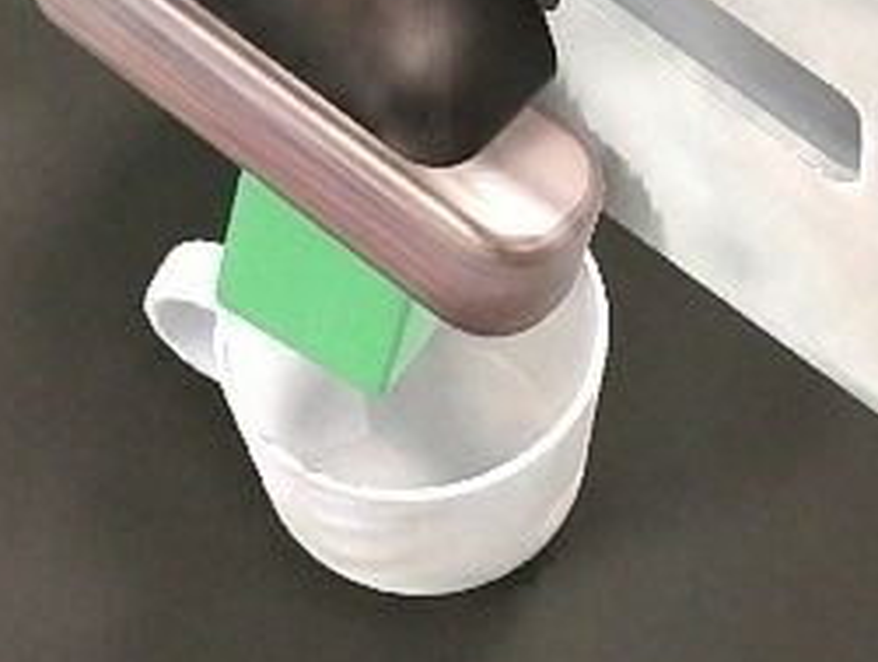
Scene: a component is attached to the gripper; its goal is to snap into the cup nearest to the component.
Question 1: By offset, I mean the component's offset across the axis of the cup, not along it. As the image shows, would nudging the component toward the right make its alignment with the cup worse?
No
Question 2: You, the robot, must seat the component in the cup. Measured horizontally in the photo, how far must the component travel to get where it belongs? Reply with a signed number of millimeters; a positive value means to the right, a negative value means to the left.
+9.4 mm
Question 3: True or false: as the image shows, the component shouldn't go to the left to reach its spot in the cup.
True
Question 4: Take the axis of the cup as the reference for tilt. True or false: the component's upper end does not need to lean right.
true
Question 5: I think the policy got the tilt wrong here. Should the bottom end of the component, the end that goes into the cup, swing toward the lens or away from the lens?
away
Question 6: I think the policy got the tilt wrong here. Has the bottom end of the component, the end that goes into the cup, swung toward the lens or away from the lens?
toward
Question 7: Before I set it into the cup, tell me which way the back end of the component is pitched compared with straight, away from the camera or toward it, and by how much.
Away from the camera by 6°
